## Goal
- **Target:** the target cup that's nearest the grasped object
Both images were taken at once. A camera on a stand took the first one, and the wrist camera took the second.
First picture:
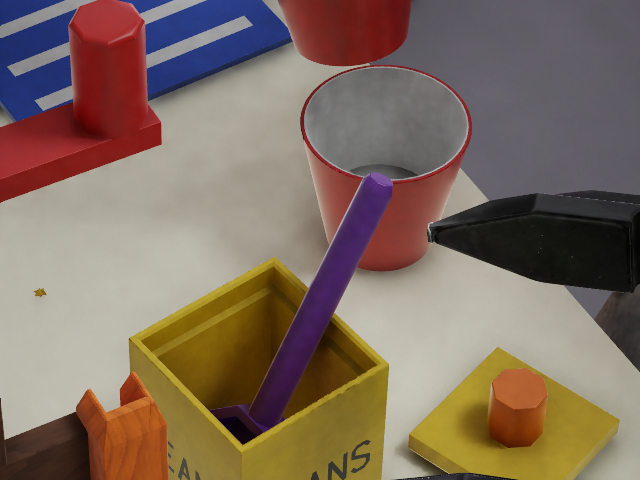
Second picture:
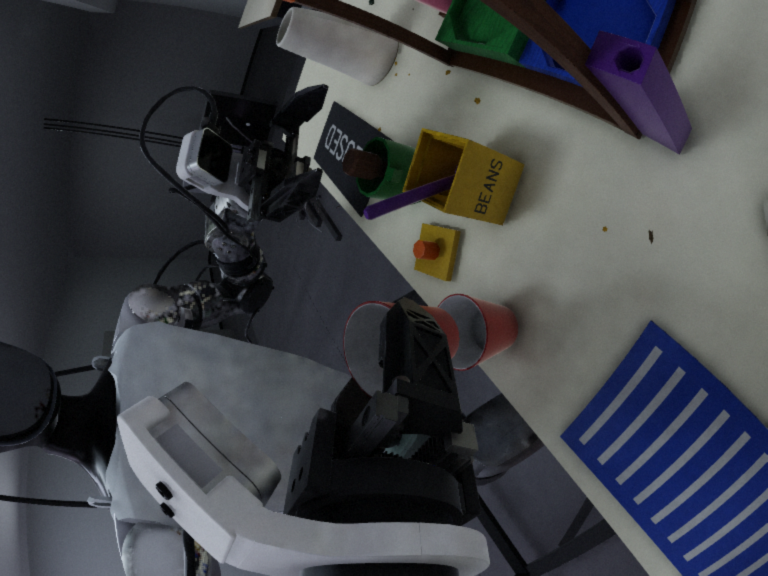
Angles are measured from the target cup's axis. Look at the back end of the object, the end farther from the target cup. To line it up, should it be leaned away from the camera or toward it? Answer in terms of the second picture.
Away
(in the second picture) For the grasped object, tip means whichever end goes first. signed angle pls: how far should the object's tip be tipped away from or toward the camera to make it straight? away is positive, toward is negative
-10°
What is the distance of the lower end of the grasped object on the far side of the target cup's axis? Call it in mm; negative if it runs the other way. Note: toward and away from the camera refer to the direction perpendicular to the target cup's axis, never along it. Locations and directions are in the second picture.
-13
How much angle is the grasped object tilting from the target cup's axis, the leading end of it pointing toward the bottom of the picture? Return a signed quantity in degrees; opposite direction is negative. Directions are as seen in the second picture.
-7
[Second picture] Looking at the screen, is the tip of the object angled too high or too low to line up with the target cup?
Too high
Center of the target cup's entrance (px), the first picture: (386, 122)
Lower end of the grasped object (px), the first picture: (350, 35)
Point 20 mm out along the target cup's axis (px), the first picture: (389, 75)
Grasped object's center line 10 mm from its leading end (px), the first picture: (347, 7)
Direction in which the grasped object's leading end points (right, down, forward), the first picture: [0.11, 0.80, 0.60]
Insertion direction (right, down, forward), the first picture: [-0.02, 0.69, 0.72]
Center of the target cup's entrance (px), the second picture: (457, 332)
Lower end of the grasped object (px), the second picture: (435, 335)
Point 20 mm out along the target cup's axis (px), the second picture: (436, 334)
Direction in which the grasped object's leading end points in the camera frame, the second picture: [0.69, -0.09, 0.71]
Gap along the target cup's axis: 33 mm
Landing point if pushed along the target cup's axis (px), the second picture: (471, 331)
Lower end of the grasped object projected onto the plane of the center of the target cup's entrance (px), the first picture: (347, 114)
